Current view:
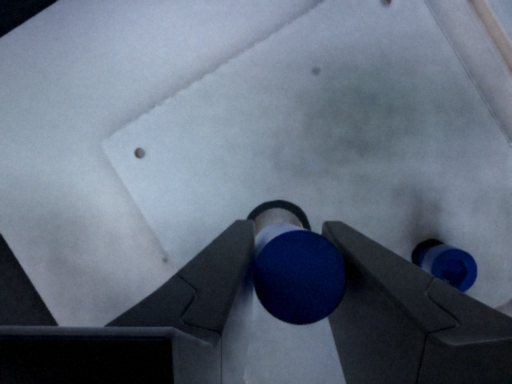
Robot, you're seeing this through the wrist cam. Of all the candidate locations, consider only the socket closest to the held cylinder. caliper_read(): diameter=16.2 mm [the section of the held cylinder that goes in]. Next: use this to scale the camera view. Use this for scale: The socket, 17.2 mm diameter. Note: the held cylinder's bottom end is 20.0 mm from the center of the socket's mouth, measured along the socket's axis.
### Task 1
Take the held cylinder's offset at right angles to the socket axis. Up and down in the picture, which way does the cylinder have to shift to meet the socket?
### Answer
Up

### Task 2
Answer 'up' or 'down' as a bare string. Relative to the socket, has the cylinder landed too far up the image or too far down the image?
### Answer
down

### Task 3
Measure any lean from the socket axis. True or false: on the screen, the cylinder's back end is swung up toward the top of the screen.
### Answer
True

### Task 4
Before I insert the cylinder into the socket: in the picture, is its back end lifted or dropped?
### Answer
Lifted

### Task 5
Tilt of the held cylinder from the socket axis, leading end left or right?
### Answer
Left
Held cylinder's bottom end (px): (281, 251)
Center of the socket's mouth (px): (276, 235)
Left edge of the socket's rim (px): (249, 234)
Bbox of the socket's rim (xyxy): [249, 207, 303, 261]
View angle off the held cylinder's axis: 6°
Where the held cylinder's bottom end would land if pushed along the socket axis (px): (279, 240)
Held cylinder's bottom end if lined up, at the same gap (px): (278, 245)
